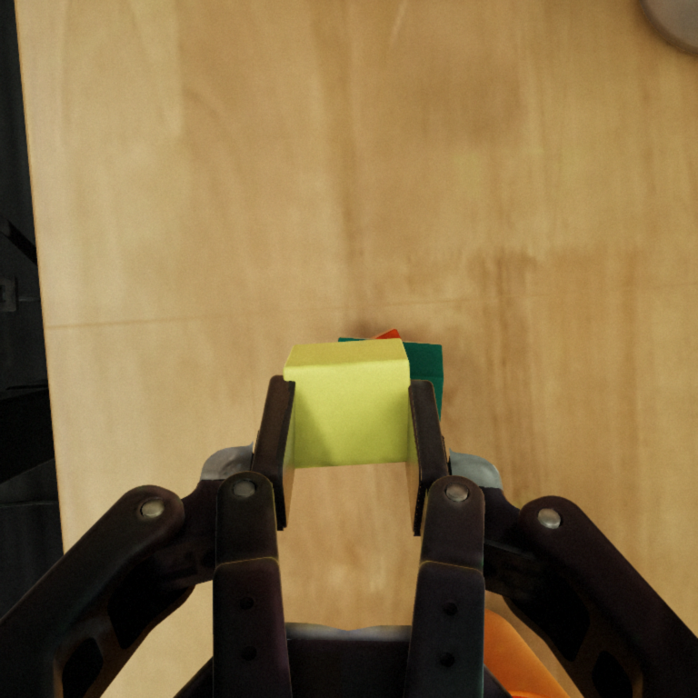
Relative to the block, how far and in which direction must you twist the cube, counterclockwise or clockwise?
Twist it 8° clockwise.
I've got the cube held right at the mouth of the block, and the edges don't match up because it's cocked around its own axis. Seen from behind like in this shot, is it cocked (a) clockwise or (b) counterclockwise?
b
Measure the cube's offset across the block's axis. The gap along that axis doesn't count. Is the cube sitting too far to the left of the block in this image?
Yes
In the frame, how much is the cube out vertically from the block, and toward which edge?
5 mm, toward the top edge
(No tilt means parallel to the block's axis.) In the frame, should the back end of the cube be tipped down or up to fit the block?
up
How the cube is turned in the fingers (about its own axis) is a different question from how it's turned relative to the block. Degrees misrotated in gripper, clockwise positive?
-5°
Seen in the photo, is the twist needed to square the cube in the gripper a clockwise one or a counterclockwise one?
It's a clockwise twist.
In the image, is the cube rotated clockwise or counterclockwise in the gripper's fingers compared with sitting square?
counterclockwise
